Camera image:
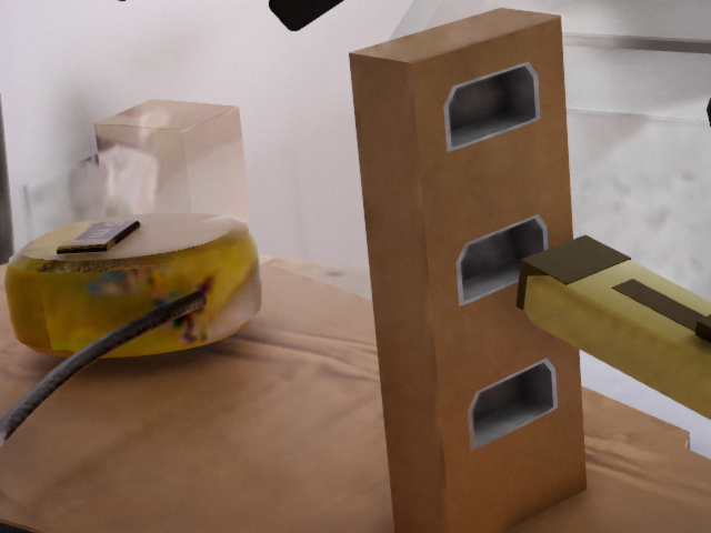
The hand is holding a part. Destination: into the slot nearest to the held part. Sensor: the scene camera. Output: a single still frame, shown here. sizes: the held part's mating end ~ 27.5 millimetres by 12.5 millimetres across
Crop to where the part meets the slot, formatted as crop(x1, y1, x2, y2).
crop(331, 90, 711, 470)
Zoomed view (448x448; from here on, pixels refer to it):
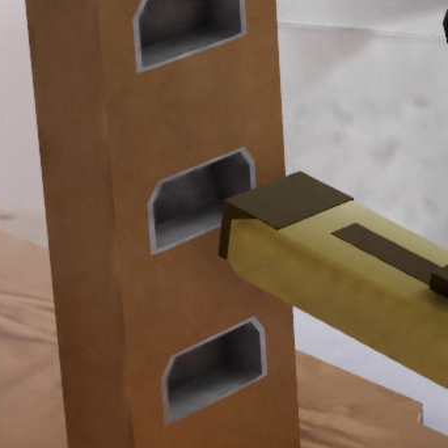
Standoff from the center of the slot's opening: 15.1 mm
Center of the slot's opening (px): (203, 198)
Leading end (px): (259, 212)
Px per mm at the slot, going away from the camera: 3.2
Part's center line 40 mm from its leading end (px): (412, 294)
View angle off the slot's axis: 48 degrees
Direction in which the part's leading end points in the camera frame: [-0.65, -0.39, 0.65]
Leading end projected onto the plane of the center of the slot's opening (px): (204, 198)
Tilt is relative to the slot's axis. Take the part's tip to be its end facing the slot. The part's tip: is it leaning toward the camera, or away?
toward
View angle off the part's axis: 55 degrees
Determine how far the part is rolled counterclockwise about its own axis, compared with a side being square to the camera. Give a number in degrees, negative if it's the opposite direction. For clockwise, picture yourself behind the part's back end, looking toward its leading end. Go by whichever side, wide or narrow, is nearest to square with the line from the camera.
34
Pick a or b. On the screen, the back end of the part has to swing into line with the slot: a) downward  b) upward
b
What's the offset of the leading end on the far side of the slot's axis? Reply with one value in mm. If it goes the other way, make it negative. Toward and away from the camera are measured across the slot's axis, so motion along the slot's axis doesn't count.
0.5
